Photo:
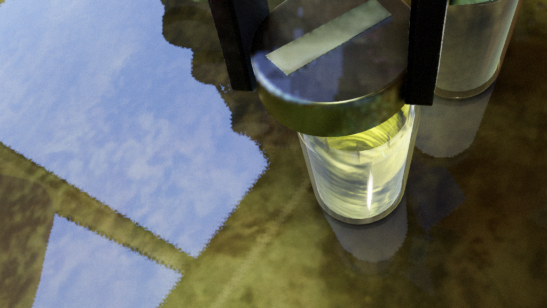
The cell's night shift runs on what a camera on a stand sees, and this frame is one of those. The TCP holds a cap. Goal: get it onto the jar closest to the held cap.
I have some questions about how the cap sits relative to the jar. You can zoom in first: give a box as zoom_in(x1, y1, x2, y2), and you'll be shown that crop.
zoom_in(220, 10, 470, 260)
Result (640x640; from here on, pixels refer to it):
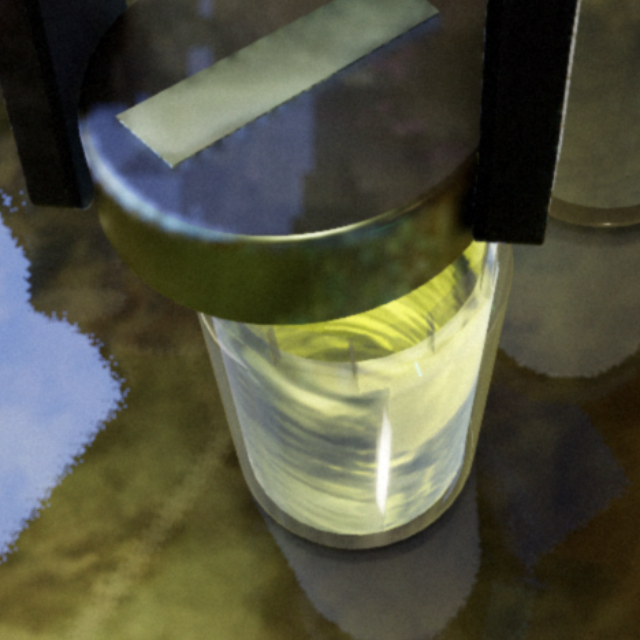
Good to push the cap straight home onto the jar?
No. Tilt the cap's top 2° left and 6° closer to the camera, pivoting on its leading end. Shift the cap 4.7 mm right and 3.7 mm farther from the camera. Then push it straight on.
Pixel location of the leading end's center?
(294, 157)
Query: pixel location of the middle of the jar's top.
(342, 205)
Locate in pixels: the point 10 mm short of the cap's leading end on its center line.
(286, 92)
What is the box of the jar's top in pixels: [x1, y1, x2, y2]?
[186, 81, 505, 345]
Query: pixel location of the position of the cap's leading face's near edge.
(318, 325)
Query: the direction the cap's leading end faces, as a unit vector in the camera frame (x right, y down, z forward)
[0.20, 0.53, 0.83]
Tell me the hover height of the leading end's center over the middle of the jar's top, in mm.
16.6
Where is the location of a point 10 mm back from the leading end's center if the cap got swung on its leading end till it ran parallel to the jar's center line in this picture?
(283, 101)
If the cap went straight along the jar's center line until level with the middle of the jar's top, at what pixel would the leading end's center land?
(308, 236)
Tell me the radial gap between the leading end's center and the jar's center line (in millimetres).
5.9
